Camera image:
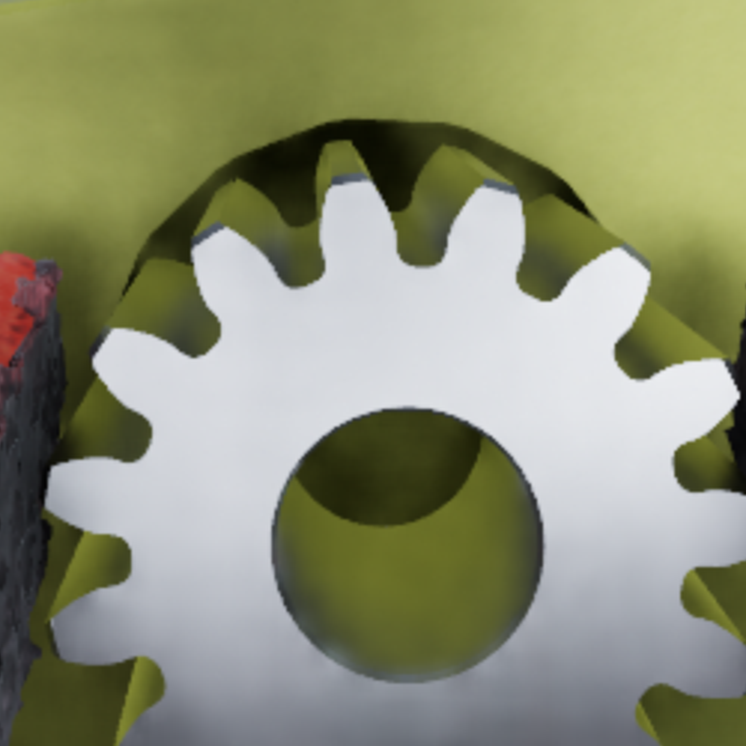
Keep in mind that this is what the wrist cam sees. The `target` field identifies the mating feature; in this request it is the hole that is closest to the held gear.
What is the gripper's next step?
Swing the held gear's tail end 11 deg farther from the camera, pivoting on its leading end. Move the held gear 0.5 mm closer to the camera. Then guide it straight in.
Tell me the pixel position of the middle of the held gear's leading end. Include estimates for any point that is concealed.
(381, 423)
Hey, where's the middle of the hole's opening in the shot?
(379, 385)
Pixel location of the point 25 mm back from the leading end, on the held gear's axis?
(406, 541)
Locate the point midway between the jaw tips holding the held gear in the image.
(391, 383)
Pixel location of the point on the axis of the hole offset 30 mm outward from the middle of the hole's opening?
(428, 611)
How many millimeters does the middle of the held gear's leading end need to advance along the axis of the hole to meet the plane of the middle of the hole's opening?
5.2 mm
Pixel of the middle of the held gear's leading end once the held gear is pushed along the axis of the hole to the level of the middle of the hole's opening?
(375, 392)
